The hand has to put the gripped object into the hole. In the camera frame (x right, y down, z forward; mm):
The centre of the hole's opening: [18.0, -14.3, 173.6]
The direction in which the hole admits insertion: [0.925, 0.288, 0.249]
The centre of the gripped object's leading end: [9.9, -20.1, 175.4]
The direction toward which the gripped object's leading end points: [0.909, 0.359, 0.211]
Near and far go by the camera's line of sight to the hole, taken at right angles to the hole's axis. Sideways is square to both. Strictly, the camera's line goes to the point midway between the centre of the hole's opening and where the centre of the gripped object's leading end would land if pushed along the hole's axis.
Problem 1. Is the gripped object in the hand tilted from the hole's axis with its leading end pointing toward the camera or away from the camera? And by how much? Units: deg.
toward, 2.7 degrees

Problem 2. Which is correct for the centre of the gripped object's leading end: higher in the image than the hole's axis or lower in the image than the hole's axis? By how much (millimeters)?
higher, 3 mm

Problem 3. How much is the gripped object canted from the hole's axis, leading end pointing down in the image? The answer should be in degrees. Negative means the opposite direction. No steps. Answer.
3.9

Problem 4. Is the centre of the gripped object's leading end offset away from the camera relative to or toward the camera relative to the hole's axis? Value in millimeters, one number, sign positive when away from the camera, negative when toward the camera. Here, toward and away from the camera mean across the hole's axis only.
4
